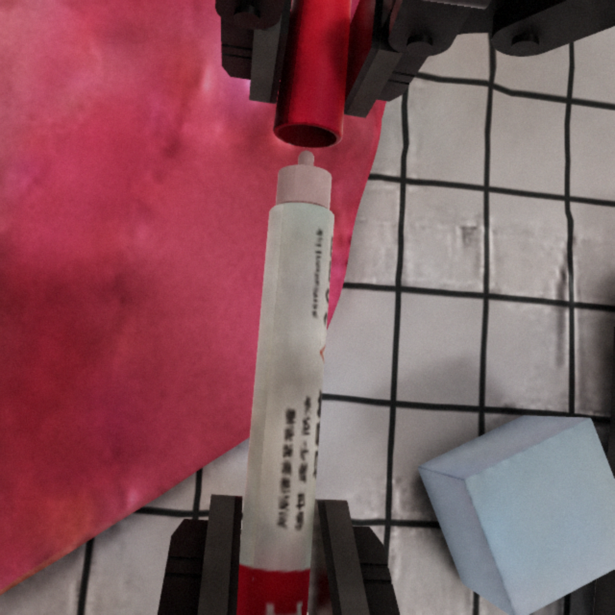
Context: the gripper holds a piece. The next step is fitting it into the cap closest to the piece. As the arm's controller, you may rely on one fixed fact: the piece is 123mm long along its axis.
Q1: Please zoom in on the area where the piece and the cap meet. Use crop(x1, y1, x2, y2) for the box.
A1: crop(210, 70, 490, 350)
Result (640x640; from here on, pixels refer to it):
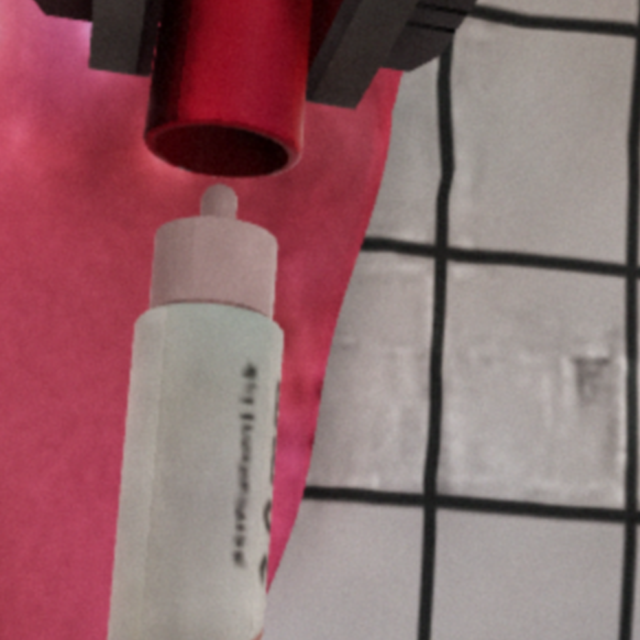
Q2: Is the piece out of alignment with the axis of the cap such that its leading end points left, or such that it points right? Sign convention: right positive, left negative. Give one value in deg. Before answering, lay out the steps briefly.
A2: Leading end at [220, 184]
30 mm back along its center line: [198, 468]
If it were straight, that would be at [189, 471]
The difference has a component of 8.5 px right
At about 10.02 px/mm, that's 8.5 / 10.02 = 0.8 mm
Its rear end leans asin(0.8 / 30) = 2° that way, so its leading end points left
Final answer: -2
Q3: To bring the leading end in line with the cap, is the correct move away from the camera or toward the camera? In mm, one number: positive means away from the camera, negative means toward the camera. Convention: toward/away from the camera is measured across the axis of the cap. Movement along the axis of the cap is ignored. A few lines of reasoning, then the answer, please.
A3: Leading end at [220, 184], cap at [221, 151]
Gap along the axis ≈ 3.5 mm
Pushed straight in, it lands at [224, 151]
Its miss has a component of 0.3 px toward the camera
Scale that way ≈ 3.57 px/mm
Offset = 0.3 / 3.57 = 0.1 mm
Final answer: 0.1
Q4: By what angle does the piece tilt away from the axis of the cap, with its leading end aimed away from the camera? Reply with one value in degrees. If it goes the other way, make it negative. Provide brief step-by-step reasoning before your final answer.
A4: If it were straight, the piece would be seen about 70° from end-on
It's seen about 66° from end-on
Its rear end leans 70 - 66 = 4° toward the camera, so its leading end points away from the camera
Final answer: 4
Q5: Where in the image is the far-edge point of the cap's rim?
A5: [219, 175]
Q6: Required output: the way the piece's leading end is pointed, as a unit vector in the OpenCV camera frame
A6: [0.07, -0.98, 0.19]
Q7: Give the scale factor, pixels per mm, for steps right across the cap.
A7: 9.7
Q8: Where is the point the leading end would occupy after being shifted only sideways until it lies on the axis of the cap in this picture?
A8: [218, 184]
